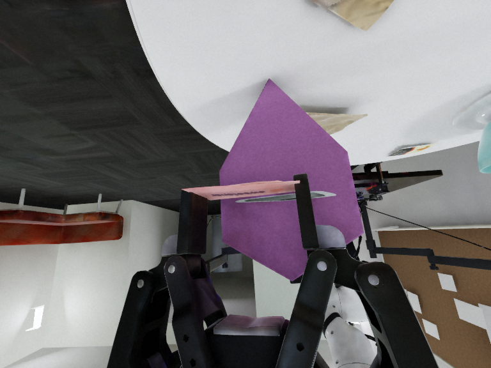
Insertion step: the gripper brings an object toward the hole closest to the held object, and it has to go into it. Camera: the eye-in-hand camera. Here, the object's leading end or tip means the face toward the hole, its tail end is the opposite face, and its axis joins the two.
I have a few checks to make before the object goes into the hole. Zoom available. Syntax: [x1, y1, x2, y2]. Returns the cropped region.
[160, 70, 390, 300]
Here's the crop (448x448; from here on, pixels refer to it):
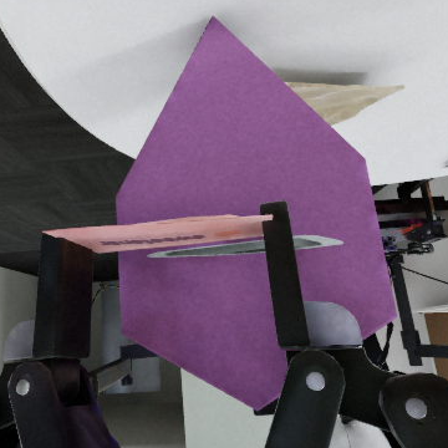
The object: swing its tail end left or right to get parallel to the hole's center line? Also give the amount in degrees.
0°
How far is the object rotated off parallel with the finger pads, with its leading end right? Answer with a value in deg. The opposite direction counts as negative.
0
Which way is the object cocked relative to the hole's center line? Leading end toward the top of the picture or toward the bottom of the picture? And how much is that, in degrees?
down, 1°
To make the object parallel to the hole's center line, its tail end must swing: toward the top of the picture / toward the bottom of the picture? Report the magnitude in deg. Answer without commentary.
down, 1°
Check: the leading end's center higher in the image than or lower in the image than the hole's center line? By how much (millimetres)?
lower, 2.7 mm
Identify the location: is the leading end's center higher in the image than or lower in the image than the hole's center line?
lower
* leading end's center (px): (178, 245)
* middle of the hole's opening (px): (239, 249)
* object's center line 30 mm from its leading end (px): (153, 226)
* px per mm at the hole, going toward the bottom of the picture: 2.4
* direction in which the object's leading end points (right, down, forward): [0.27, 0.23, 0.94]
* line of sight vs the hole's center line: 10°
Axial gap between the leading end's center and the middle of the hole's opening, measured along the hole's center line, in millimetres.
Unclear from nearly end-on: roughly 21 to 38 mm. A side view would settle it.
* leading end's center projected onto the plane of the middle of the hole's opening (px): (196, 257)
